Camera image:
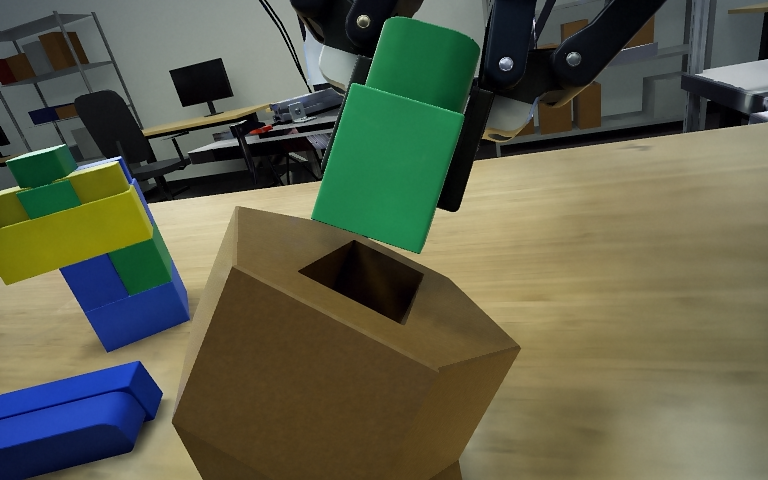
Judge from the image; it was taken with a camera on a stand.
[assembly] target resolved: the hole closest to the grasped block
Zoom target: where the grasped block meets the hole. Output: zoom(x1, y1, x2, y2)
zoom(90, 0, 540, 450)
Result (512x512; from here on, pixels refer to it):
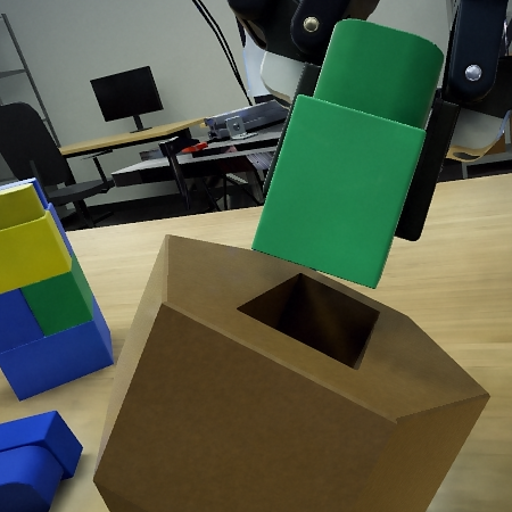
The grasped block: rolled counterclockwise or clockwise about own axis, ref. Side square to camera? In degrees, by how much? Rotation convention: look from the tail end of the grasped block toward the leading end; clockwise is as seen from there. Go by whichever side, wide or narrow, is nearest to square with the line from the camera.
Clockwise, 7°
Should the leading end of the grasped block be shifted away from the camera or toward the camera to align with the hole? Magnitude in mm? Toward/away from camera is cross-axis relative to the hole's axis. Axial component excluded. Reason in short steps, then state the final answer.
Leading end at (328, 265), hole at (322, 310)
Gap along the axis ≈ 12.7 mm
Pushed straight in, it lands at (311, 303)
Its miss has a component of 2.0 px away from the camera
Scale that way ≈ 0.91 px/mm
Offset = 2.0 / 0.91 = 2.2 mm
=> Toward, 2.2 mm
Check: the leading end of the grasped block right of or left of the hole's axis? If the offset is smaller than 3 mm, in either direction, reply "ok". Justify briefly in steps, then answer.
Leading end at (328, 265), hole at (322, 310)
Gap along the axis ≈ 12.7 mm
Pushed straight in, it lands at (311, 303)
Its miss has a component of 13.1 px left
Scale that way ≈ 3.33 px/mm
Offset = 13.1 / 3.33 = 3.9 mm
=> Left
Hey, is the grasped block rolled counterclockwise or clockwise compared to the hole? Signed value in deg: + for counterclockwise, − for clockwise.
1
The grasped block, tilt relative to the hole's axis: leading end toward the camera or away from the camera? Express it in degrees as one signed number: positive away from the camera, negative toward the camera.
-7
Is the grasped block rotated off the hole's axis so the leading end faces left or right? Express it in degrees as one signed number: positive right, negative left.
7
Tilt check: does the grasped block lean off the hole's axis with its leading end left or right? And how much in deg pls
Right, 7°
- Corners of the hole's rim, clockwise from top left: (235, 308), (300, 272), (380, 311), (358, 371)
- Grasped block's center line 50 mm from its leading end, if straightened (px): (402, 105)
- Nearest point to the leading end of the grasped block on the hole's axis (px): (340, 272)
